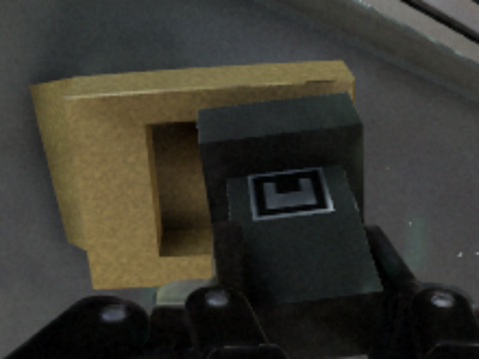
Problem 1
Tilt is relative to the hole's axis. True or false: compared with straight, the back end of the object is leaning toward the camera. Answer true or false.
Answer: false
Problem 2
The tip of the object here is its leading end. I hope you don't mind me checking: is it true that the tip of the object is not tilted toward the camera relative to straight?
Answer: No
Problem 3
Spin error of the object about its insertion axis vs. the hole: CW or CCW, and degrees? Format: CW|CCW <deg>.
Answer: CCW 4.1
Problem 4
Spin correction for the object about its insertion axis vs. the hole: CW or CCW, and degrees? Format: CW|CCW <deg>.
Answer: CW 4.1
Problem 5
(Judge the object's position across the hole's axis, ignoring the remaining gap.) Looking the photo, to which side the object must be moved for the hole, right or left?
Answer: Left
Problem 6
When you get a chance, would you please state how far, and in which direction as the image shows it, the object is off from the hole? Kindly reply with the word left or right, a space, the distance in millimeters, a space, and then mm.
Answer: right 16.5 mm
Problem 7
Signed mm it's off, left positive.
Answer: -16.5 mm
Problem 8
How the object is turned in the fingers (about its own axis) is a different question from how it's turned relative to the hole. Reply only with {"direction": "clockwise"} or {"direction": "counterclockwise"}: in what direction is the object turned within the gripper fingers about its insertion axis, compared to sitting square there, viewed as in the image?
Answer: {"direction": "counterclockwise"}
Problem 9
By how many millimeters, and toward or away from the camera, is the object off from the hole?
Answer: 8.8 mm toward the camera.
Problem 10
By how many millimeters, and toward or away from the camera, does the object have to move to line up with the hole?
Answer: 8.8 mm away from the camera.
